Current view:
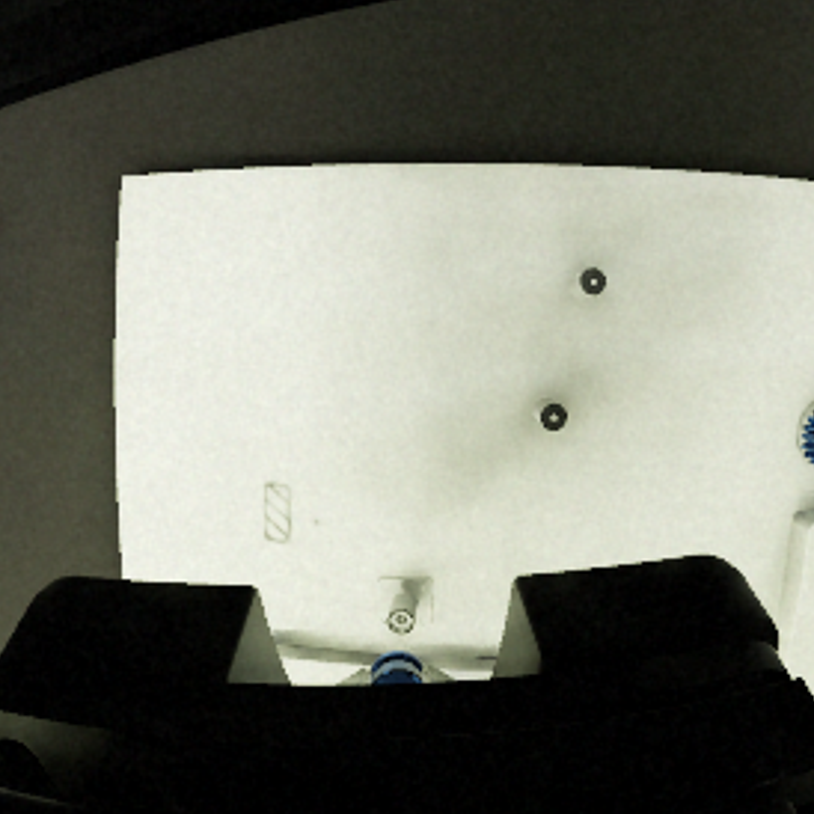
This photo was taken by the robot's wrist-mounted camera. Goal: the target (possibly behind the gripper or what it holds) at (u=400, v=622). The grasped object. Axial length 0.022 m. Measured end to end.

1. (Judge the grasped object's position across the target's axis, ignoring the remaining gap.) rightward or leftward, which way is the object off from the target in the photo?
rightward
